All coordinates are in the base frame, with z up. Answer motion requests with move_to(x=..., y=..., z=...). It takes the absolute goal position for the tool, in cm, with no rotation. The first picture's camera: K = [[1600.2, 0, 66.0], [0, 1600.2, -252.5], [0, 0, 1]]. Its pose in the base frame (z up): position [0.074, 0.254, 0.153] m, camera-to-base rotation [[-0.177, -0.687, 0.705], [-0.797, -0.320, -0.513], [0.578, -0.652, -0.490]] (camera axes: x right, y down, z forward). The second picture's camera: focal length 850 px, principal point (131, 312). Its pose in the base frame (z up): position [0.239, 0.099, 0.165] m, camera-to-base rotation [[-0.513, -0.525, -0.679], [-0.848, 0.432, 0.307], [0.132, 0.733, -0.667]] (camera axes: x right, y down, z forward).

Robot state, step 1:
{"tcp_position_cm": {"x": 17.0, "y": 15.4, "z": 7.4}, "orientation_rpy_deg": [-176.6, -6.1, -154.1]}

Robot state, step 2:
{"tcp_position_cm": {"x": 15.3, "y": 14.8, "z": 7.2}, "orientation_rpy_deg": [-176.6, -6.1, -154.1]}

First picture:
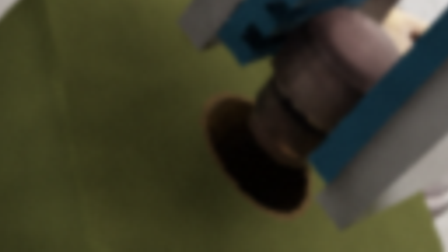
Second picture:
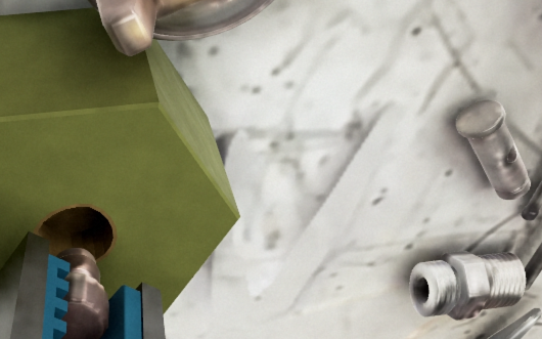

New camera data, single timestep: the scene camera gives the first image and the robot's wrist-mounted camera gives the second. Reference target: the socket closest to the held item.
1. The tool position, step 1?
{"x": 17.0, "y": 15.4, "z": 7.4}
